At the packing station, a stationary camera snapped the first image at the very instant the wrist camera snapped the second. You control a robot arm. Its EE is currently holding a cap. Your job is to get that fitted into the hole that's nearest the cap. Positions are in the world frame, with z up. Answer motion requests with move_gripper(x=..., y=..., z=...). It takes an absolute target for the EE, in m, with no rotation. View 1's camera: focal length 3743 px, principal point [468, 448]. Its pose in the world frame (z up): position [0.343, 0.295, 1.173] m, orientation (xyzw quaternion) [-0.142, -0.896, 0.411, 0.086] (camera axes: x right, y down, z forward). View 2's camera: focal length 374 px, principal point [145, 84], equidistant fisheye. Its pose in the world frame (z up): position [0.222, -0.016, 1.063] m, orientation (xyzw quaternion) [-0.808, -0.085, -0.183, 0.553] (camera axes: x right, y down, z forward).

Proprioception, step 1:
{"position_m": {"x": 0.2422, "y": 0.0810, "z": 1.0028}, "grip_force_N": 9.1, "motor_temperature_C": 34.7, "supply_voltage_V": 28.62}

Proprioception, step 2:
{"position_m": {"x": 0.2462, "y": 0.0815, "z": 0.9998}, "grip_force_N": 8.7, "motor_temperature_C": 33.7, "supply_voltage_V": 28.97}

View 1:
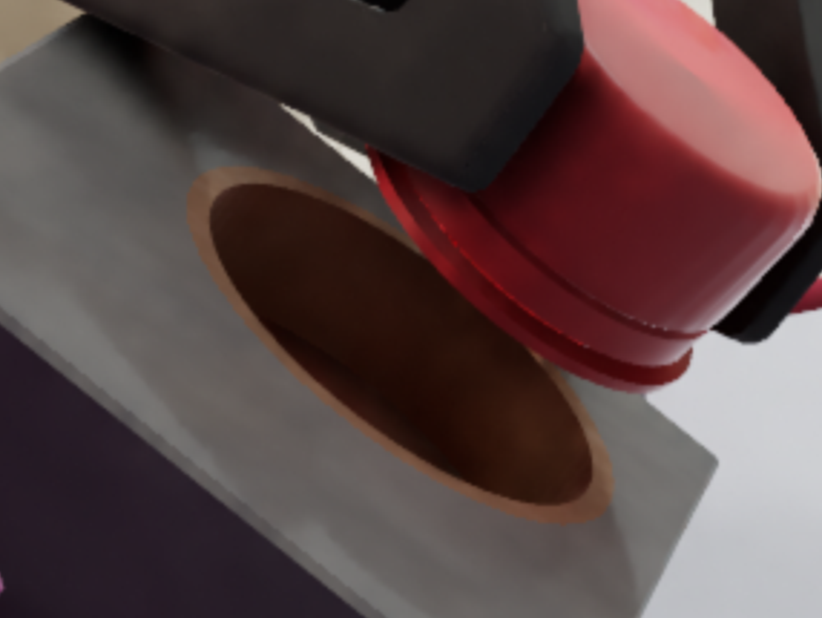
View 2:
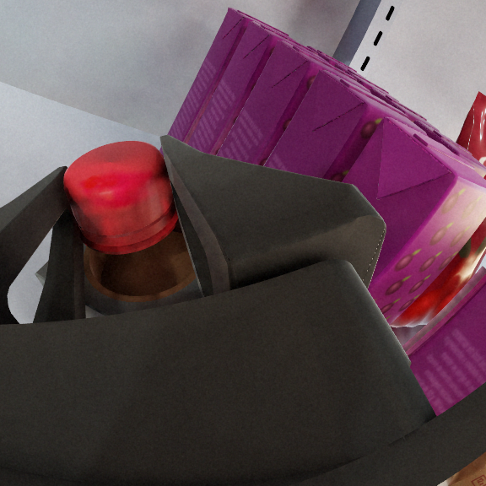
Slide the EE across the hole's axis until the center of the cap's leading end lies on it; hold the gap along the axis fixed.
move_gripper(x=0.2480, y=0.0797, z=1.0011)

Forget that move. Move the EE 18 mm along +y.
move_gripper(x=0.2462, y=0.0995, z=0.9998)

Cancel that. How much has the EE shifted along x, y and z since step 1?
{"x": 0.0040, "y": 0.0005, "z": -0.0030}
